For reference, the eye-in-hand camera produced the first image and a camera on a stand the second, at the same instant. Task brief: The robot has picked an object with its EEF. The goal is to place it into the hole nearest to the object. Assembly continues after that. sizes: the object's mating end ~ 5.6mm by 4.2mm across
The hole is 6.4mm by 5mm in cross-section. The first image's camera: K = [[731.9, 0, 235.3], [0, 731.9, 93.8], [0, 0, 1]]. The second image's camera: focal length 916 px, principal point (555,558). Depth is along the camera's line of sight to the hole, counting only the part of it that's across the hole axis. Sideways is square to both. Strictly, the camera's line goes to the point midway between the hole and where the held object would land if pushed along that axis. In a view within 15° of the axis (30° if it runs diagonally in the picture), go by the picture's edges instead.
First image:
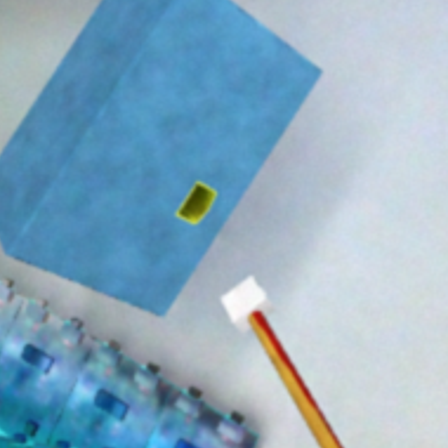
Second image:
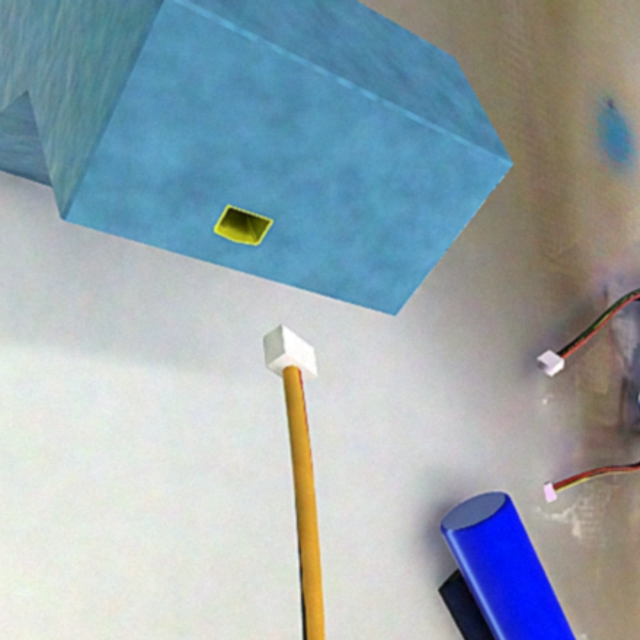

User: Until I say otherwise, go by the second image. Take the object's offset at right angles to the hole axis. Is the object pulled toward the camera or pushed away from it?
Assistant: pulled

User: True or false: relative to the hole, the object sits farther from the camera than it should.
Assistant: False

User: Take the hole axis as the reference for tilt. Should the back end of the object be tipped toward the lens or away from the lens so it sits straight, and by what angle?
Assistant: Away from the lens, 8°

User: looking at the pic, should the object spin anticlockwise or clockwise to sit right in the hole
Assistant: anticlockwise

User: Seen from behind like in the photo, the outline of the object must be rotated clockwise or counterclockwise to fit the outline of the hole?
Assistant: counterclockwise

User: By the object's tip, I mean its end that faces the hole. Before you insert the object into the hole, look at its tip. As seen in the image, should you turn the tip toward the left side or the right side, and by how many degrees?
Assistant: The left side, 5 degrees

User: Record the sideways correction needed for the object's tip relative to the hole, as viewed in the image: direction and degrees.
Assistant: Left, 5°

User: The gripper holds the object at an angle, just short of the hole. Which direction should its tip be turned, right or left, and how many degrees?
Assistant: Left, 5 degrees
